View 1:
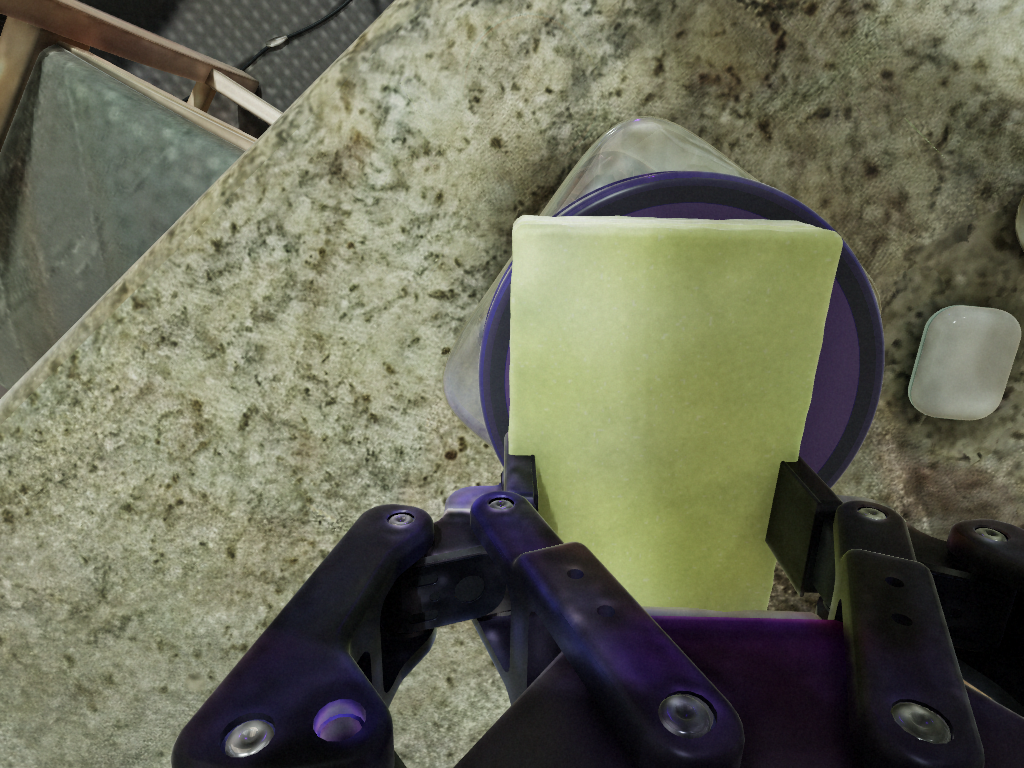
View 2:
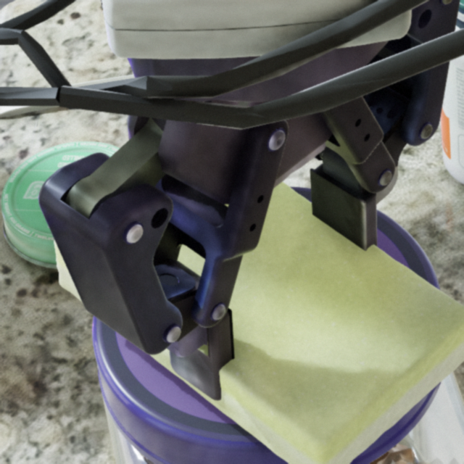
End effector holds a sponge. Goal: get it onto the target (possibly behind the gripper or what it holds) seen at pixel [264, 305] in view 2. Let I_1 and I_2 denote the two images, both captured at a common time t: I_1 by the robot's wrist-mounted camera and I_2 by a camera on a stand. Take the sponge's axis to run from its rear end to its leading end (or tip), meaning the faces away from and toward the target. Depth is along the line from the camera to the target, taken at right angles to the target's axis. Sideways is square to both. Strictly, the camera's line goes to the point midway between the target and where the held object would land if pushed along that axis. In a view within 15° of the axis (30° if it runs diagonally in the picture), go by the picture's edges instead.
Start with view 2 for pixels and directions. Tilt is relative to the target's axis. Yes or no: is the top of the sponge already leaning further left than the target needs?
no

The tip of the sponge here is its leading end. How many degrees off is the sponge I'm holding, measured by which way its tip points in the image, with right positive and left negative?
-5°

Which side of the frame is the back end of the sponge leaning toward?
Right

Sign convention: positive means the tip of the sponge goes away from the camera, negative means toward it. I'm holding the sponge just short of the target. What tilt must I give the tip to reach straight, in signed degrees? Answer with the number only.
-3

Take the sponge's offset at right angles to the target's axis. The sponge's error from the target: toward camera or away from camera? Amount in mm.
Toward camera, 17.0 mm.

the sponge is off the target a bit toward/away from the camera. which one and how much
toward, 17.0 mm

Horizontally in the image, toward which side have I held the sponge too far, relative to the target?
The left.
